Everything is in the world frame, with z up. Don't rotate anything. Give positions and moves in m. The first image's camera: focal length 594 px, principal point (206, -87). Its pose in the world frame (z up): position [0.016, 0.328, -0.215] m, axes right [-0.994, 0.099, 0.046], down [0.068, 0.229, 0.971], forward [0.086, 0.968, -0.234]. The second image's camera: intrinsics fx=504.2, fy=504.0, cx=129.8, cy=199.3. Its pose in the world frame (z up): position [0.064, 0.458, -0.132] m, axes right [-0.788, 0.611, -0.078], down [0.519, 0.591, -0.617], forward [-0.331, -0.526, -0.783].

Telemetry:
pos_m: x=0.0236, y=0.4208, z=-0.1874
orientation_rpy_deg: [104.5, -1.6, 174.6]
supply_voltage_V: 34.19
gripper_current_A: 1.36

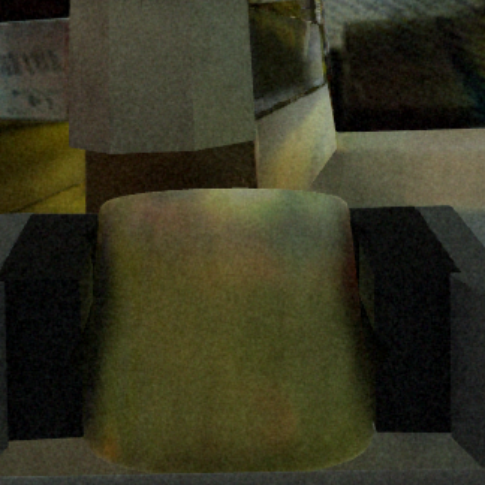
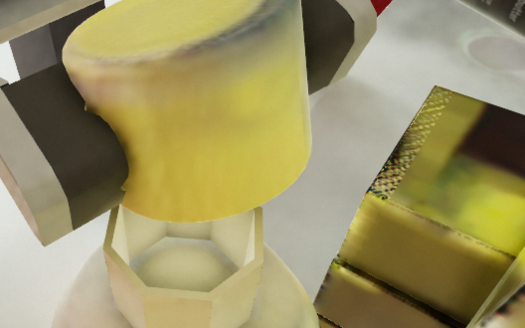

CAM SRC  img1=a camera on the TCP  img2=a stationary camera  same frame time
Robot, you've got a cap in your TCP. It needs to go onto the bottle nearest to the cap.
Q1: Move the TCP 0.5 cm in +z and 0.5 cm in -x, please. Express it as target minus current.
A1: x=-0.0050, y=0.0000, z=0.0050
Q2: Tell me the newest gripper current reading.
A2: 1.36 A
